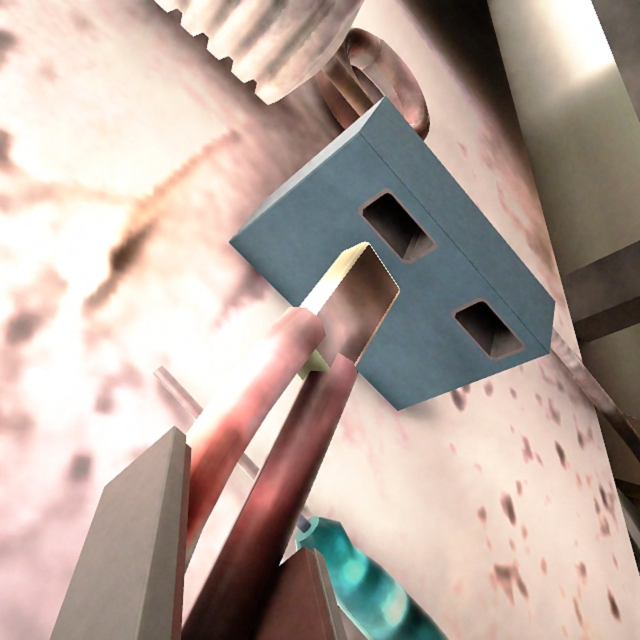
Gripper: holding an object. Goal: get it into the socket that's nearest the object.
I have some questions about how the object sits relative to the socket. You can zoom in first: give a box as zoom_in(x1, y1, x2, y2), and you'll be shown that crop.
zoom_in(200, 70, 590, 460)
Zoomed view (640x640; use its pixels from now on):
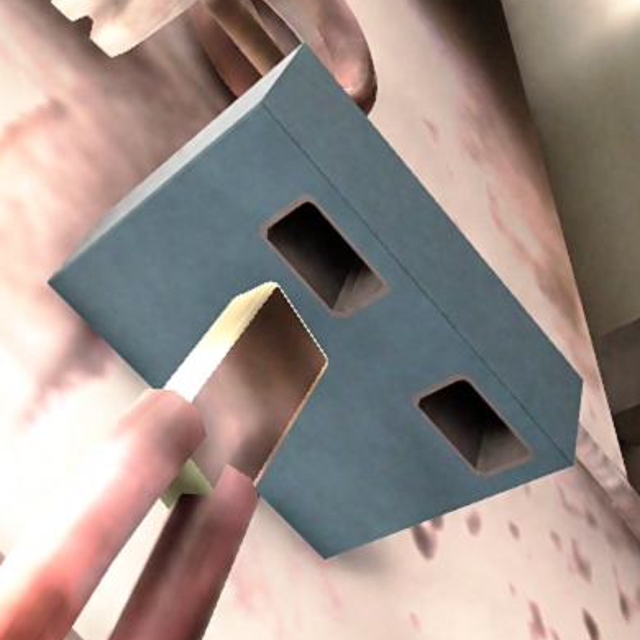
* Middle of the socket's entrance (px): (323,259)
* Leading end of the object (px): (281,324)
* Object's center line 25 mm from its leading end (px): (240,399)
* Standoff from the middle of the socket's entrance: 28 mm
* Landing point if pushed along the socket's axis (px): (315,255)
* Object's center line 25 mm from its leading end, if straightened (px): (244,398)

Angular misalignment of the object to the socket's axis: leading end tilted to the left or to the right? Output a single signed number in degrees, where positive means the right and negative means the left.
1.4

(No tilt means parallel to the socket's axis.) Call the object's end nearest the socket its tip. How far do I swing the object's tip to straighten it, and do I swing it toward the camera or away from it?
1.9°, away from the camera

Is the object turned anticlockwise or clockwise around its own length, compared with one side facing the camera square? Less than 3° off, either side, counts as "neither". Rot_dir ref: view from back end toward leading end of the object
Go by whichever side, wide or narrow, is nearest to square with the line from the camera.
Clockwise

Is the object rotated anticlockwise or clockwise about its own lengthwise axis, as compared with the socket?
Clockwise

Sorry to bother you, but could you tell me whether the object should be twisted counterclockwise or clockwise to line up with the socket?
Counterclockwise
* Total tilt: 2.3°
